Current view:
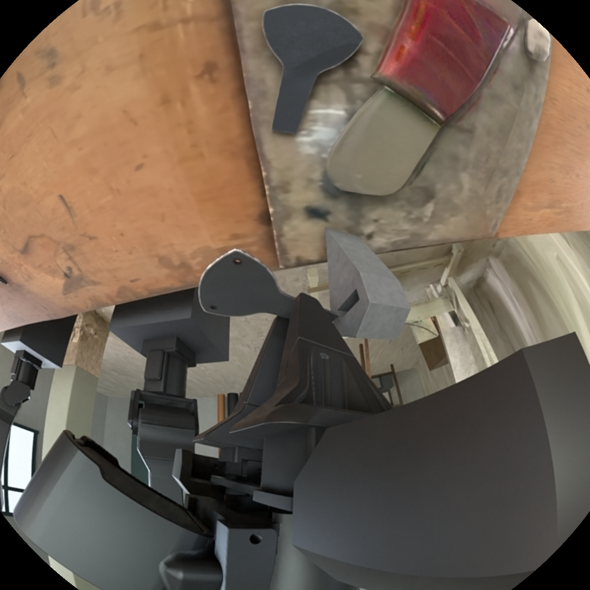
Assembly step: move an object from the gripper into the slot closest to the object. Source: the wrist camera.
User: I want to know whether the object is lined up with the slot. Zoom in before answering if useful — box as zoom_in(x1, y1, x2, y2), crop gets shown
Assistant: zoom_in(220, 230, 390, 400)
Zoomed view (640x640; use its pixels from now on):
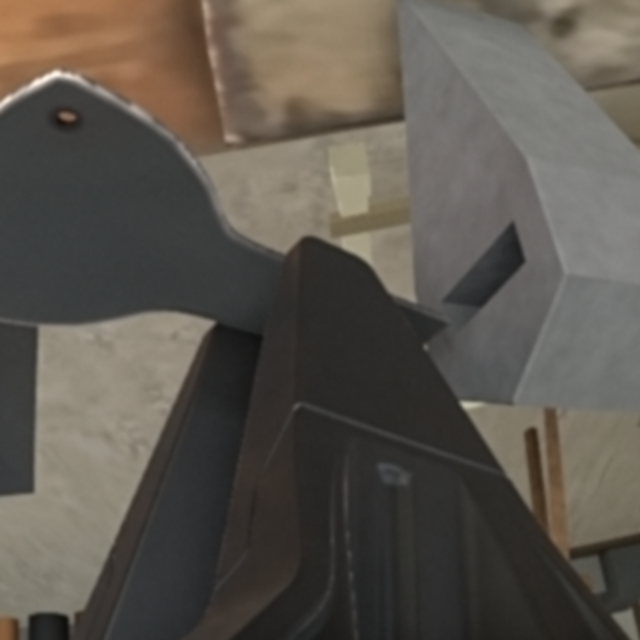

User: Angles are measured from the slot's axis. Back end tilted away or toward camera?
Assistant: toward

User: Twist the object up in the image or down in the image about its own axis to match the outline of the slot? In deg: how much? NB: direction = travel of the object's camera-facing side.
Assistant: 0°

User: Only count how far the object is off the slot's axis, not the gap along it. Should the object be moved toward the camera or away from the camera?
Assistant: toward the camera

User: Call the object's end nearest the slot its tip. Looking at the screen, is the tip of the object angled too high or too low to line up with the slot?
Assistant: Too low

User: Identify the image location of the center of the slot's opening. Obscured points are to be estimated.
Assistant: (480, 283)

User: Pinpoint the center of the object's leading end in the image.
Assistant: (421, 344)

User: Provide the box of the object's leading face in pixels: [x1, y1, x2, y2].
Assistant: [393, 316, 452, 370]

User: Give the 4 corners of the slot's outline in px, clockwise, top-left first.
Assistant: (513, 219), (526, 261), (449, 342), (440, 302)

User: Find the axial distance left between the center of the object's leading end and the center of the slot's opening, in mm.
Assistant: 5.0

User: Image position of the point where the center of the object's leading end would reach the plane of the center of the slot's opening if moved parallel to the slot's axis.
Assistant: (450, 347)

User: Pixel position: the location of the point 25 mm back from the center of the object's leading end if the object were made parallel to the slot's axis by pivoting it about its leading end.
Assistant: (264, 326)
